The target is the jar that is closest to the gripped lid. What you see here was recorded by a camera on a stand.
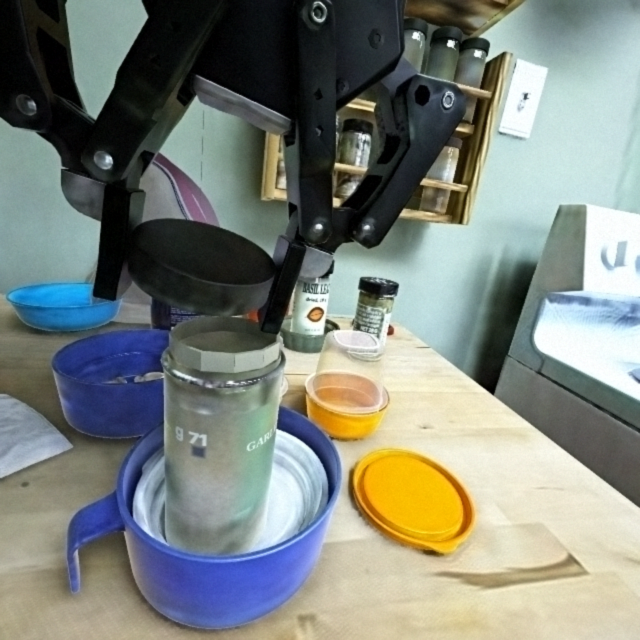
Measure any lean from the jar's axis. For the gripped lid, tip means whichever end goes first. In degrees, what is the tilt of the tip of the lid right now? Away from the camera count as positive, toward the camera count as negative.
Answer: +17°
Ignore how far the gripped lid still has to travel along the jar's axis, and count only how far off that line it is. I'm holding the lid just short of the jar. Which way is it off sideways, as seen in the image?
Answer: Left.
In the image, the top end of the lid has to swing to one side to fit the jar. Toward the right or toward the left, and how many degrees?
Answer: Toward the left, 10°
